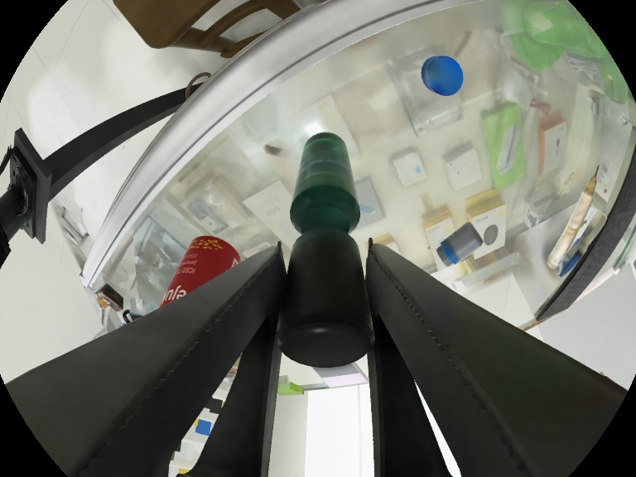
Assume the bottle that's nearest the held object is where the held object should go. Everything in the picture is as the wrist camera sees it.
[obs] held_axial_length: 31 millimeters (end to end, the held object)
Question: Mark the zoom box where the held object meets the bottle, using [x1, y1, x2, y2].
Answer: [200, 170, 480, 450]
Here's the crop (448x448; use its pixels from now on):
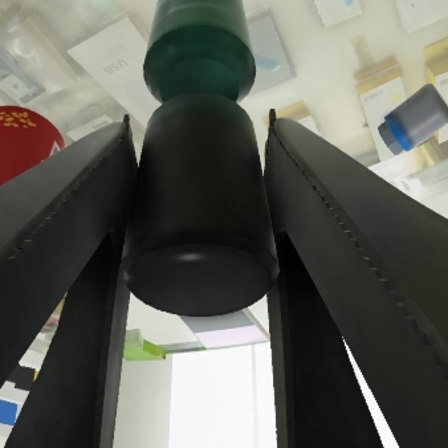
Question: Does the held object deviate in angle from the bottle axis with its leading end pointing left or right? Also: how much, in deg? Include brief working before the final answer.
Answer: Leading end at x=200, y=139
30 mm back along its center line: x=199, y=277
If it were straight, that would be at x=198, y=291
The difference has a component of 0.6 px right
At about 7.33 px/mm, that's 0.6 / 7.33 = 0.1 mm
Its back end leans asin(0.1 / 30) = 0° that way
Final answer: 0°
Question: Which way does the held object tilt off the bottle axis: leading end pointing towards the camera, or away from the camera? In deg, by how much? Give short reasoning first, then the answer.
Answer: Leading end at x=200, y=139
30 mm back along its center line: x=199, y=277
If it were straight, that would be at x=198, y=291
The difference has a component of 12.1 px towards the camera
At about 2.63 px/mm, that's 12.1 / 2.63 = 4.6 mm
Its back end leans asin(4.6 / 30) = 9° that way, so its leading end points away from the camera
Final answer: away, 9°
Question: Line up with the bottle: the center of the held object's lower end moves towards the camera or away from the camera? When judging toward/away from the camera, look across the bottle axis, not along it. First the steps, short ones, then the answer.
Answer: Leading end at x=200, y=139, bottle at x=199, y=91
Gap along the axis ≈ 20.5 mm
Pushed straight on, it lands at x=200, y=74
Its miss has a component of 16.6 px towards the camera
Scale that way ≈ 3.38 px/mm
Offset = 16.6 / 3.38 = 4.9 mm
Final answer: away
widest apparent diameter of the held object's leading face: 110 px
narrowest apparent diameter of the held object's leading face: 88 px
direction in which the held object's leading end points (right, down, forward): [0.03, -0.55, 0.84]
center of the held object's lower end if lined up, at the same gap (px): x=199, y=156
